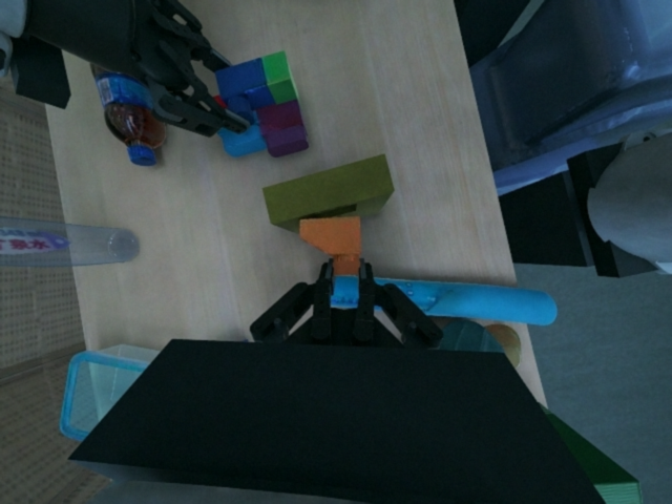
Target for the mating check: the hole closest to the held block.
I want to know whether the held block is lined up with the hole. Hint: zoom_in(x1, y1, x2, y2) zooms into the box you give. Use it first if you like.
zoom_in(270, 180, 390, 300)
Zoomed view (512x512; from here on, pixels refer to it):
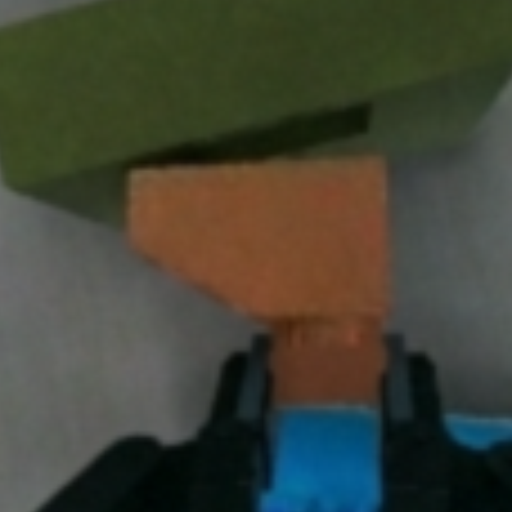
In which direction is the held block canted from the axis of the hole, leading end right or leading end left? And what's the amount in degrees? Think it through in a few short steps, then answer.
Leading end at (261, 180)
30 mm back along its center line: (264, 296)
If it were straight, that would be at (290, 294)
The difference has a component of 25.0 px left
At about 4.0 px/mm, that's 25.0 / 4.0 = 6.2 mm
Its tail end leans asin(6.2 / 30) = 12° that way, so its leading end points right
So: 12° right
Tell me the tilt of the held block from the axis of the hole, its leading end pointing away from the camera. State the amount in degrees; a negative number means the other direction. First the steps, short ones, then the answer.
If it were straight, the held block would be seen about 80° from end-on
It's seen about 73° from end-on
Its tail end leans 80 - 73 = 7° towards the camera, so its leading end points away from the camera
So: +7
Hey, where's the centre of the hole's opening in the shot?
(251, 149)
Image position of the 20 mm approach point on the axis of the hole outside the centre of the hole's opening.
(269, 221)
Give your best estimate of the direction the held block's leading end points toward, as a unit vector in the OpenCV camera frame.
[-0.03, -0.99, 0.15]
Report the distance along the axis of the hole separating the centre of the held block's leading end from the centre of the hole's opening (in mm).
10.8
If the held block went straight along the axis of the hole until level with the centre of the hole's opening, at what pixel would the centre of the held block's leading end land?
(251, 139)
